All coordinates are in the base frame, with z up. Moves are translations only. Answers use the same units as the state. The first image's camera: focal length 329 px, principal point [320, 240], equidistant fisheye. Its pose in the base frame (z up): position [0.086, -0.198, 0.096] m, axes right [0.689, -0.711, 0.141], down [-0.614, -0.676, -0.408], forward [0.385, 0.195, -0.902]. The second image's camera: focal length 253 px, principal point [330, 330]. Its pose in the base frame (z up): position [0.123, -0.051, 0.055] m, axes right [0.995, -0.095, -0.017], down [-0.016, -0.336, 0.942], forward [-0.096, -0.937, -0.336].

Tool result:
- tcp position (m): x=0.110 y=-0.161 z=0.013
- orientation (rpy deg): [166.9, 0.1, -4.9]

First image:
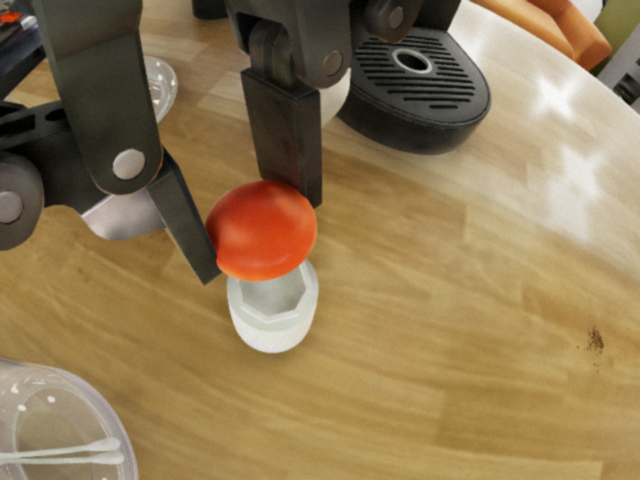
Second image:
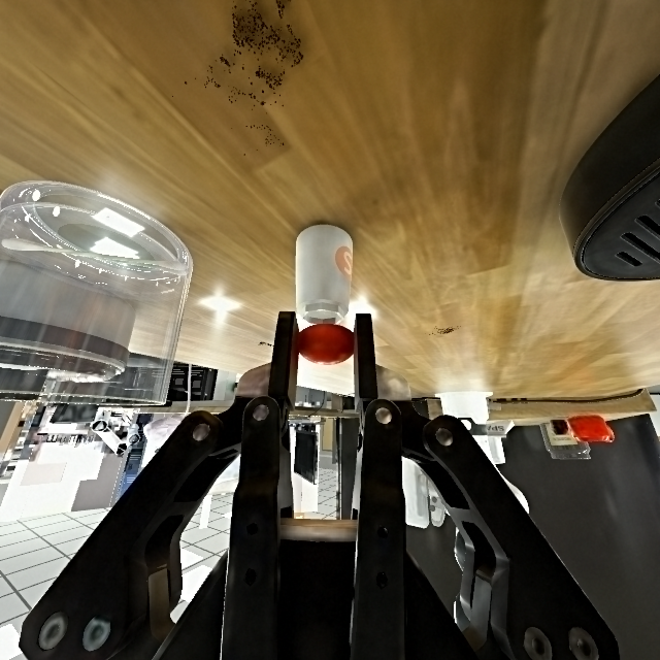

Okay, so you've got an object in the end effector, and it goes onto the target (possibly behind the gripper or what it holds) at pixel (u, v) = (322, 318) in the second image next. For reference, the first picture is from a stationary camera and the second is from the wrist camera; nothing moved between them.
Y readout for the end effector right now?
-0.161 m
